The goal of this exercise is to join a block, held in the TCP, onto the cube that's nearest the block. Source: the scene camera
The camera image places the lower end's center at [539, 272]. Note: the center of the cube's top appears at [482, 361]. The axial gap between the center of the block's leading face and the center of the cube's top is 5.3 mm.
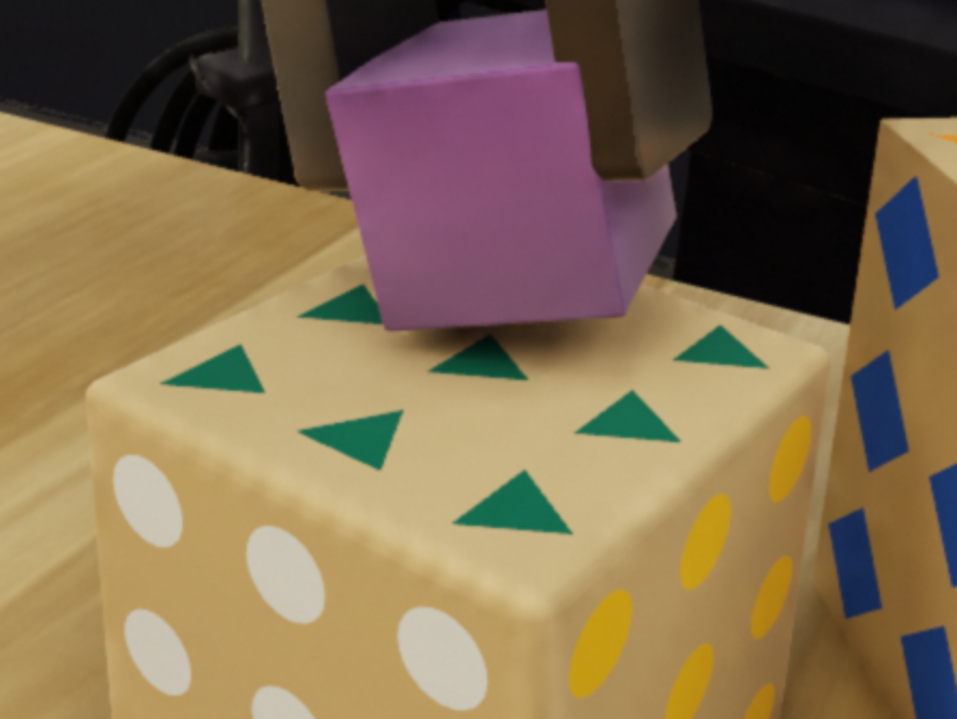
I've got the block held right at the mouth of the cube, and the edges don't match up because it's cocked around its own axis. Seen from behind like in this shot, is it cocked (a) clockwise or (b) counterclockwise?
b
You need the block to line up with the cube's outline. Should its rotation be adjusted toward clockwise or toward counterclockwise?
It should be adjusted toward clockwise.
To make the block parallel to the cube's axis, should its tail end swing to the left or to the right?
Right
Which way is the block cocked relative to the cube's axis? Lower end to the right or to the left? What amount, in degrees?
13.7 deg right
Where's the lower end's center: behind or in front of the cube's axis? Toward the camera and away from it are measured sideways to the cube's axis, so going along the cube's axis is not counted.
Behind
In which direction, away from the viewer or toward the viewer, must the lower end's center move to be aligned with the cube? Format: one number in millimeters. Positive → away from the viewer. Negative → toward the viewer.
-9.8
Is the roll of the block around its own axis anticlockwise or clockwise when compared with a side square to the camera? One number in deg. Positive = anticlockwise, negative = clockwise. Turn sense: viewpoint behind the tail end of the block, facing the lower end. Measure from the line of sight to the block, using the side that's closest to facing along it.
-21.2
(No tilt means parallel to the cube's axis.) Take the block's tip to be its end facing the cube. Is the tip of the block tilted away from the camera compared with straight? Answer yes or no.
no
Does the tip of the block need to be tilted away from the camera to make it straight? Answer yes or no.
yes
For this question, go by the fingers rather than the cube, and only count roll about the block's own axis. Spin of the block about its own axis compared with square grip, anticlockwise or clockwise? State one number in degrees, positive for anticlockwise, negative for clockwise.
7.8
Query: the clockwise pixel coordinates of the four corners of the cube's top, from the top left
[78, 379], [446, 209], [836, 345], [539, 607]
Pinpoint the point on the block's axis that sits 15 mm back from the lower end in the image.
[511, 138]
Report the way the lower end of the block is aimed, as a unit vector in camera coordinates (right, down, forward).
[0.16, 0.93, 0.32]
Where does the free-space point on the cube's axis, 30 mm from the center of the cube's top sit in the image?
[493, 76]
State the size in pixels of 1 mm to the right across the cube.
10.1
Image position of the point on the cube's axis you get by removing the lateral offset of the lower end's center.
[484, 314]
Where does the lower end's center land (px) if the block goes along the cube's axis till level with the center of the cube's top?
[536, 317]
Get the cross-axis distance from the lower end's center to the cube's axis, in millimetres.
11.2
